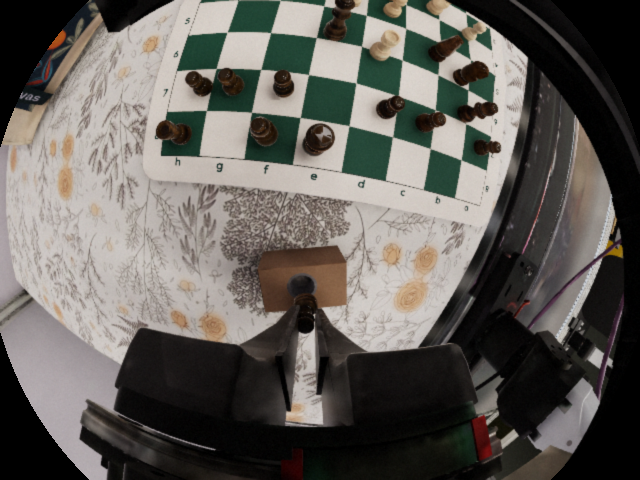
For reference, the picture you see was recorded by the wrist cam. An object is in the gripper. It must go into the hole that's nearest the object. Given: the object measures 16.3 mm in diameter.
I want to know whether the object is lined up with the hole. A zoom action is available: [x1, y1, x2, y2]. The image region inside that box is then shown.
[270, 250, 370, 350]
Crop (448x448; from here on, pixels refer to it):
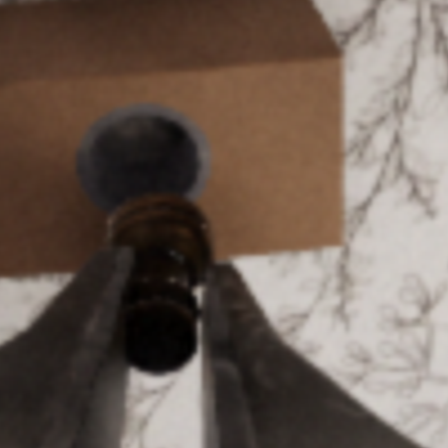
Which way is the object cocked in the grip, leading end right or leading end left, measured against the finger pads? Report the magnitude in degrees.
0 deg
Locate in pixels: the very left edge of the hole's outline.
[87, 168]
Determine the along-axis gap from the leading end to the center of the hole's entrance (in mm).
9
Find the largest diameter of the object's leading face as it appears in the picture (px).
106
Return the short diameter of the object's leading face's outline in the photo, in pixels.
85
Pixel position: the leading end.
[160, 235]
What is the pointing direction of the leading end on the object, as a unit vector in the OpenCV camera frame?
[-0.03, -0.35, 0.94]
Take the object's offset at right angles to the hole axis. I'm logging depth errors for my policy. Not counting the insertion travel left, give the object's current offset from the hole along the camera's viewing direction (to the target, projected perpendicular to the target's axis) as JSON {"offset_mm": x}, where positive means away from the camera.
{"offset_mm": 8}
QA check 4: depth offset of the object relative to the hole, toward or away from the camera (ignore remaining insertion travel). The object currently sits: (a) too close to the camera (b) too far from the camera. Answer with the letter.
b
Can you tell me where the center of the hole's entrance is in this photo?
[143, 164]
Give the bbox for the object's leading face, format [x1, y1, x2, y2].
[107, 191, 213, 276]
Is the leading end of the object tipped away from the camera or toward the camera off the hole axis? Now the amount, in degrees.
3 deg toward
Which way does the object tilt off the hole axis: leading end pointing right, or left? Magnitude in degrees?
4 deg right
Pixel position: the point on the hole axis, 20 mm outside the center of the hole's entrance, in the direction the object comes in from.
[149, 233]
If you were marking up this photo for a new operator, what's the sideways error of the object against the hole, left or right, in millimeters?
Right, 2 mm
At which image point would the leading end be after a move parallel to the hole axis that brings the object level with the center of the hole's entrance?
[157, 206]
